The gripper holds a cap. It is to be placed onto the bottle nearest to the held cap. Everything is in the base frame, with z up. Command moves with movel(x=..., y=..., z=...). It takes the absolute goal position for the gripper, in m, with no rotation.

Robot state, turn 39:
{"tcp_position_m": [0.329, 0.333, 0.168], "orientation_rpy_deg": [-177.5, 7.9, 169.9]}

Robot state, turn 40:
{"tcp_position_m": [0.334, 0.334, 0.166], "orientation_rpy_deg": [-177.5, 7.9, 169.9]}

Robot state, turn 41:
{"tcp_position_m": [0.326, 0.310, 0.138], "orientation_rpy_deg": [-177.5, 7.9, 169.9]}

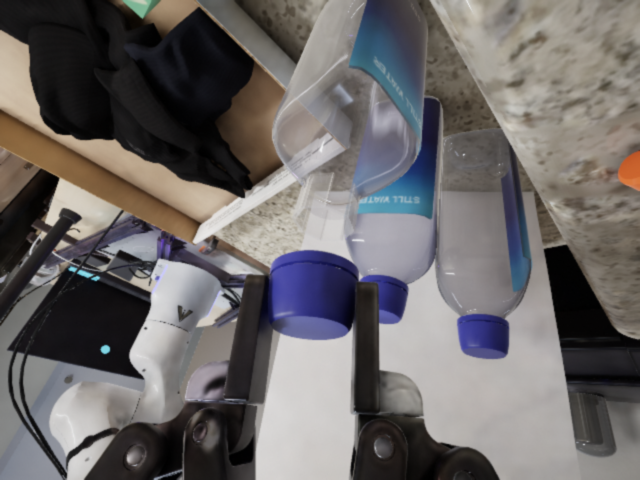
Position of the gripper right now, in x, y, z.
[0.326, 0.310, 0.138]

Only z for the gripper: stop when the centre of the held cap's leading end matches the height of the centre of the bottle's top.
movel(x=0.326, y=0.310, z=0.114)
